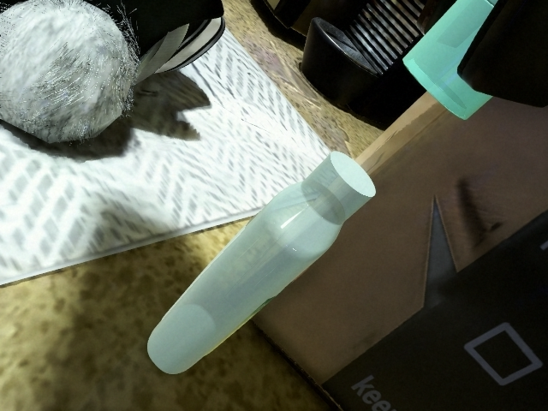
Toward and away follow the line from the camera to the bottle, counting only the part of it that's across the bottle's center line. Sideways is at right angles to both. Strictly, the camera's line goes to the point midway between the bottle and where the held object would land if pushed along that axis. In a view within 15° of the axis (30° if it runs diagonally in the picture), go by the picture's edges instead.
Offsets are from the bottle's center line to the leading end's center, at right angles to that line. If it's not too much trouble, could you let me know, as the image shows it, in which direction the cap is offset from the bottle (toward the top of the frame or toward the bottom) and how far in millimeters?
Toward the top of the frame, 1.2 mm
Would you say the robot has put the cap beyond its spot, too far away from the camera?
Yes
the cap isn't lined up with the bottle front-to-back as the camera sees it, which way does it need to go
forward, toward the camera
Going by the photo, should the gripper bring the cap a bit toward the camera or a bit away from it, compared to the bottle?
A bit toward the camera, 2.1 mm.
